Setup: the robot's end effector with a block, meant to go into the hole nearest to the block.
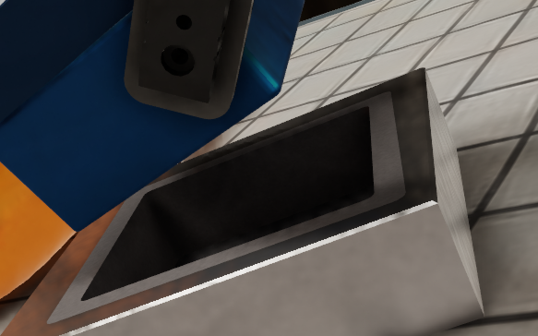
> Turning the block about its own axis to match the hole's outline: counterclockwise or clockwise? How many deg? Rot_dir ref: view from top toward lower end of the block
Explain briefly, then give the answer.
Across its lower end, its midline runs from [108, 171] to [302, 30]
Matched to the hole, that would run from [104, 180] to [304, 23]
So it's rolled about 8° clockwise
Final answer: counterclockwise, 8°
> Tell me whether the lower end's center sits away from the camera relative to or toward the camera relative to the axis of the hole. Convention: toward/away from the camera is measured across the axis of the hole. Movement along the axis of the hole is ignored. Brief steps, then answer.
Lower end at [199, 105], hole at [240, 194]
Gap along the axis ≈ 21.0 mm
Pushed straight in, it lands at [235, 178]
Its miss has a component of 16.7 px away from the camera
Scale that way ≈ 1.07 px/mm
Offset = 16.7 / 1.07 = 15.6 mm
Final answer: away
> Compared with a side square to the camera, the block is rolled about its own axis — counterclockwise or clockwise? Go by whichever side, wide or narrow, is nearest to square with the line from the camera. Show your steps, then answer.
Across its lower end, its midline runs from [108, 171] to [302, 30]
Square to the camera, that would run from [100, 197] to [298, 13]
So it's rolled about 29° clockwise
Final answer: clockwise
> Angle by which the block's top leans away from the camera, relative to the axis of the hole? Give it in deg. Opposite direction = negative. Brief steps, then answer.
If it were straight, the block would be seen about 80° from end-on
It's seen about 78° from end-on
Its top leans 80 - 78 = 2° toward the camera, so its lower end points away from the camera
Final answer: -2
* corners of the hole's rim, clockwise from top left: [146, 192], [378, 101], [371, 197], [69, 308]
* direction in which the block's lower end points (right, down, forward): [0.63, 0.68, 0.38]
